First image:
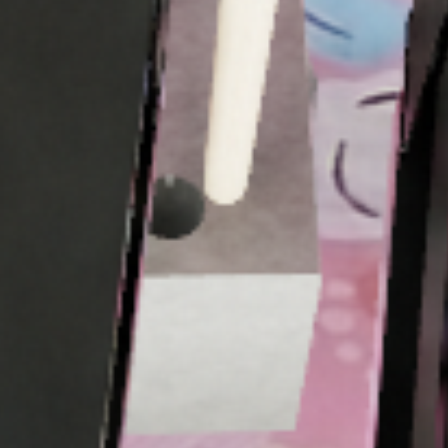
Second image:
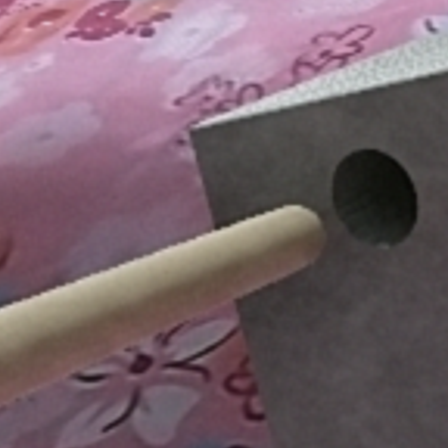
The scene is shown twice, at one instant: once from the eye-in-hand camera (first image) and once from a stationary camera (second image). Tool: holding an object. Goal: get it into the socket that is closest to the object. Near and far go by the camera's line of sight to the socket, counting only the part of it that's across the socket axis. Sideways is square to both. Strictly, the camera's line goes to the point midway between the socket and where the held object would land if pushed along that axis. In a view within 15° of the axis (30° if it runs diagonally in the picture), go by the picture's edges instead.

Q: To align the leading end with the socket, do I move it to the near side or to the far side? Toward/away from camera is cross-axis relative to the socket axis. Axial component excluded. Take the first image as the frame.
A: Near side

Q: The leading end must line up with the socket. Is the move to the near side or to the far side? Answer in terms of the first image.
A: Near side

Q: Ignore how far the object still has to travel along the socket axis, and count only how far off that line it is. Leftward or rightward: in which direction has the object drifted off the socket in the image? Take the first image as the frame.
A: Rightward

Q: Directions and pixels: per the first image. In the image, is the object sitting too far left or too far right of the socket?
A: Right

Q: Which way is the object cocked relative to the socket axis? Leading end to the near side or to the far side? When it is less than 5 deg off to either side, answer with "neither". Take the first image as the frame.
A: neither

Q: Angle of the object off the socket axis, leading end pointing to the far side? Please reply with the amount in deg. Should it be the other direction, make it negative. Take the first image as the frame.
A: 4

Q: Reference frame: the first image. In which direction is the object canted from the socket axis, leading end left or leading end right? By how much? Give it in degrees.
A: 0 deg
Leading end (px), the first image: (224, 188)
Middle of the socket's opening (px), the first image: (170, 207)
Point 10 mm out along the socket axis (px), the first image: (173, 163)
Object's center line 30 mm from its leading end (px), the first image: (240, 63)
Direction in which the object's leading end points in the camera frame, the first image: [-0.07, 0.58, 0.81]
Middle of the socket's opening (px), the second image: (374, 198)
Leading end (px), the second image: (305, 232)
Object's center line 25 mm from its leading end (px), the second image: (91, 319)
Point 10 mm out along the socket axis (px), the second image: (304, 236)
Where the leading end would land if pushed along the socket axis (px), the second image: (316, 226)
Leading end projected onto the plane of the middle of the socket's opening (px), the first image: (223, 195)
